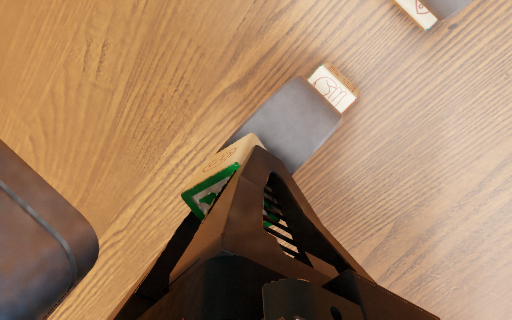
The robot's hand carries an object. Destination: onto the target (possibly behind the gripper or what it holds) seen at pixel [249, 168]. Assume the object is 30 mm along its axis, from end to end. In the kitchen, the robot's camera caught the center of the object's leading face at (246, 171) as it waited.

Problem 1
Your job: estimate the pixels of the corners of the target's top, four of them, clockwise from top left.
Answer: (235, 131), (285, 180), (262, 203), (214, 155)
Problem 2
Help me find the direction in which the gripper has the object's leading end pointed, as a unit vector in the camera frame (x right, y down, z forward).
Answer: [0.19, -0.44, 0.88]
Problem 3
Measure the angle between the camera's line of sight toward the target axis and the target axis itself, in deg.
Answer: 29
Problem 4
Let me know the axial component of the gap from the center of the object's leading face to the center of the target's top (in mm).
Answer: 4
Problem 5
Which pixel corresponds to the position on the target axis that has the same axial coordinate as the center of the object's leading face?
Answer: (246, 170)
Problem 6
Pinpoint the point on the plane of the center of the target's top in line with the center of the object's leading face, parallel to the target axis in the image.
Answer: (249, 169)
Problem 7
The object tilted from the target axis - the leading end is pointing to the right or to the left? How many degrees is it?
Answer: 8° left
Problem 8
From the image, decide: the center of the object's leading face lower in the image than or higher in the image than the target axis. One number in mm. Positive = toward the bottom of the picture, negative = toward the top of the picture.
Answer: 1
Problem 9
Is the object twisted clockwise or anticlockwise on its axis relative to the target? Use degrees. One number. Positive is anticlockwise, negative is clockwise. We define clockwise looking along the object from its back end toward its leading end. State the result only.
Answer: -15
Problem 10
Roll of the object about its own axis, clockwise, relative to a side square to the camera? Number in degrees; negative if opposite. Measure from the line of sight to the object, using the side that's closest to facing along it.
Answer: 32
